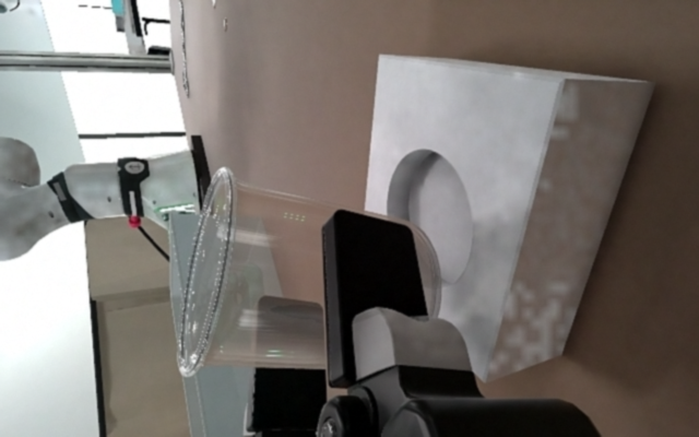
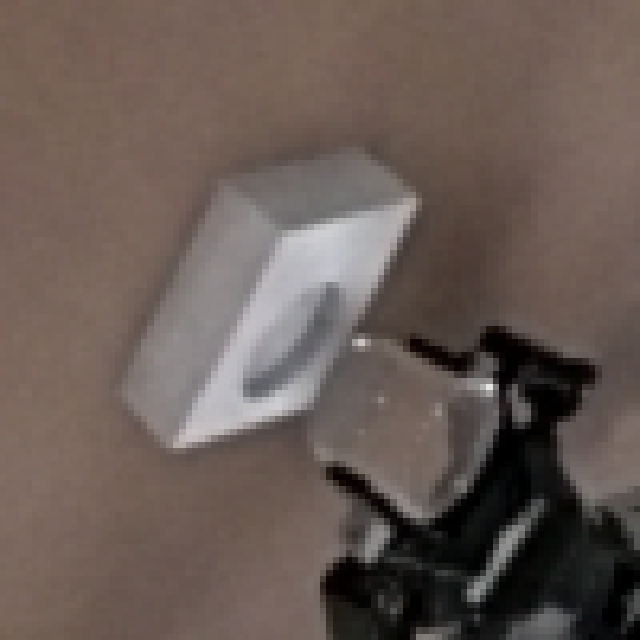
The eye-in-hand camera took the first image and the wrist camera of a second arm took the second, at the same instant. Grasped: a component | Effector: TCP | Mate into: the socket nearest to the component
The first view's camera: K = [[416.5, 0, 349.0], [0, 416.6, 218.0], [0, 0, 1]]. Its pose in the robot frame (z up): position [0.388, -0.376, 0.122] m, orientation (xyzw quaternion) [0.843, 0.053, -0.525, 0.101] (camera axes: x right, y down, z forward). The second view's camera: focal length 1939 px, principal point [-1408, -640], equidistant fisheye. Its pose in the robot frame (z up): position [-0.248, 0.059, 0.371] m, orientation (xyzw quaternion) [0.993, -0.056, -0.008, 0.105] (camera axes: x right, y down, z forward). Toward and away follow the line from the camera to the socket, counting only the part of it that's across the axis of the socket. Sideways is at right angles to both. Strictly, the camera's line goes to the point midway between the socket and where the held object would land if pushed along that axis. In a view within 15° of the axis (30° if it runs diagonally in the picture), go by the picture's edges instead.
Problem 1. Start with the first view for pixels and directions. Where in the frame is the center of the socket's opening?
[423, 219]
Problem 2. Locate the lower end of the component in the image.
[399, 294]
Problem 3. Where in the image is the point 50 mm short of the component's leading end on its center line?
[235, 272]
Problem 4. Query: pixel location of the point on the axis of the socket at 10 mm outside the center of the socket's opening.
[399, 223]
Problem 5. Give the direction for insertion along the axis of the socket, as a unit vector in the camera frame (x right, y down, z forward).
[0.90, -0.12, 0.43]
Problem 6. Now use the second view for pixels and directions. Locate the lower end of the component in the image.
[344, 395]
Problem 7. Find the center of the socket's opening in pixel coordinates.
[292, 341]
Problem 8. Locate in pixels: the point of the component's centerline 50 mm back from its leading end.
[435, 442]
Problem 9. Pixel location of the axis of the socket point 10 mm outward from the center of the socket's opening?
[309, 357]
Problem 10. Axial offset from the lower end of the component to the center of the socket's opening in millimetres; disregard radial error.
21.2 mm
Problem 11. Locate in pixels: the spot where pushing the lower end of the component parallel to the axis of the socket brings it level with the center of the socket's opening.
[309, 361]
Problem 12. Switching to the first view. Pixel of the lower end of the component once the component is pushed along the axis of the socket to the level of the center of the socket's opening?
[454, 281]
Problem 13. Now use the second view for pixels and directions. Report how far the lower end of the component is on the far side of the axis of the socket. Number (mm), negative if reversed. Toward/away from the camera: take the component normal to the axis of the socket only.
24.4
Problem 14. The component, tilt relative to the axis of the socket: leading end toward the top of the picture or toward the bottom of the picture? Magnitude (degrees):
Down, 11.4°
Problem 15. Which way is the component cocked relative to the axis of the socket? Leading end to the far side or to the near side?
Far side
